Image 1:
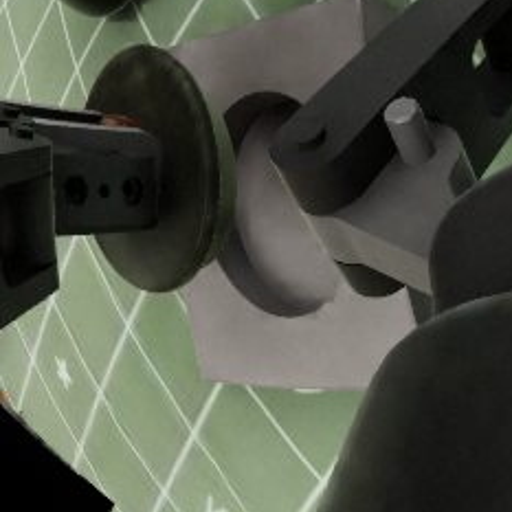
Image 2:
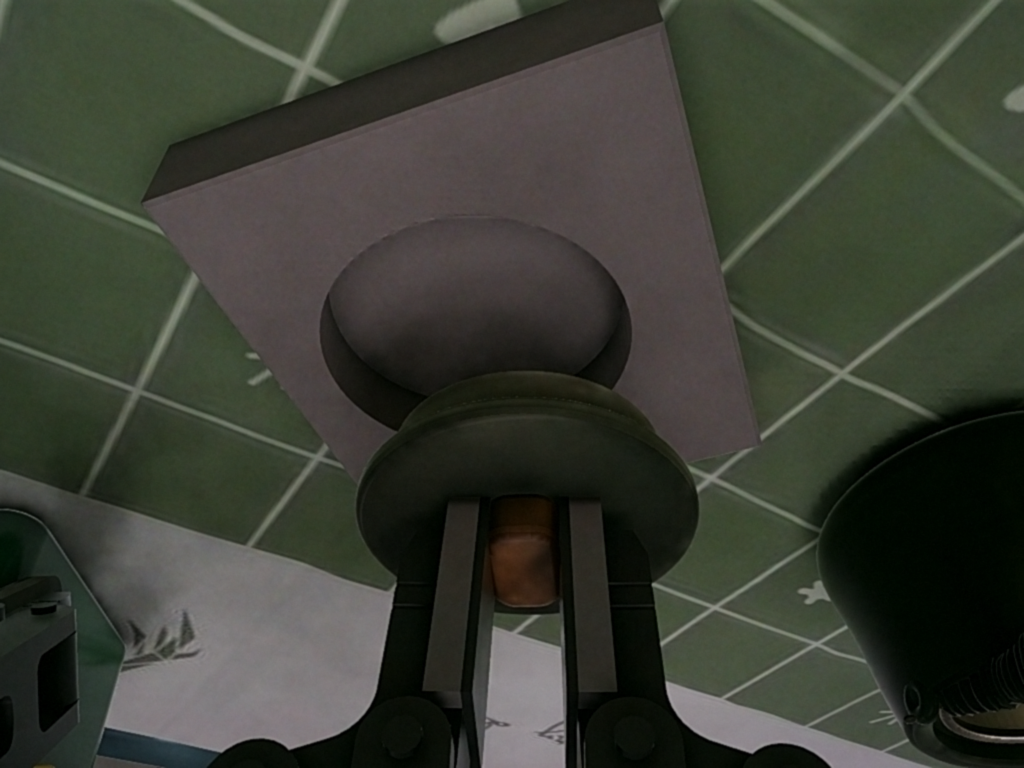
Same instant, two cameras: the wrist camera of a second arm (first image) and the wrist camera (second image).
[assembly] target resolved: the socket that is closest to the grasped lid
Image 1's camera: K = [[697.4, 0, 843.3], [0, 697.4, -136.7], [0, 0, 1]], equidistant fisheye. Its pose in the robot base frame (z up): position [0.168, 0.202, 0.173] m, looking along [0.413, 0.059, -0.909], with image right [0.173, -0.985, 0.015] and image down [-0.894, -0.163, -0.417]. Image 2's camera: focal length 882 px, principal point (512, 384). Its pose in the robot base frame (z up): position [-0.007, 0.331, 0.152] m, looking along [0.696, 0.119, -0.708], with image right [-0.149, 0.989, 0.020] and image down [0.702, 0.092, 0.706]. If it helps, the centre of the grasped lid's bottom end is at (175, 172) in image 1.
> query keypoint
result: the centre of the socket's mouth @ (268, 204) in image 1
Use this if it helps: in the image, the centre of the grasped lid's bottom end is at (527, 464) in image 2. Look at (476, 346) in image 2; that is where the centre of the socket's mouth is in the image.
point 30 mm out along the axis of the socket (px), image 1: (189, 197)
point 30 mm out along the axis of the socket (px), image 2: (475, 460)
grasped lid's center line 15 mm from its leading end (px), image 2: (526, 532)
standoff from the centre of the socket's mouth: 27.9 mm
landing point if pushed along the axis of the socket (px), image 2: (522, 359)
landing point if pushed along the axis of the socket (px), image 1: (248, 181)
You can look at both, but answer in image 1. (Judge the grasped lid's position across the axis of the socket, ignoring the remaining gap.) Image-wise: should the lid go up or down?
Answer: Down
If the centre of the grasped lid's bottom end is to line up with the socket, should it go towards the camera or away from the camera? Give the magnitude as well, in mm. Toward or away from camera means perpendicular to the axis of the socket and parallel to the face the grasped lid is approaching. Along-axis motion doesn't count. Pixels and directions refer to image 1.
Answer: 8.4 mm towards
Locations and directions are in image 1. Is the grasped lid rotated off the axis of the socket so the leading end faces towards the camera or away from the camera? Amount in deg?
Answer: 2 degrees away
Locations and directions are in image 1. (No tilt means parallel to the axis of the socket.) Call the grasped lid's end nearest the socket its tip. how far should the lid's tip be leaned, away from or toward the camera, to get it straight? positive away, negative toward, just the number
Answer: -2°
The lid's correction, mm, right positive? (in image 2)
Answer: -9.4 mm
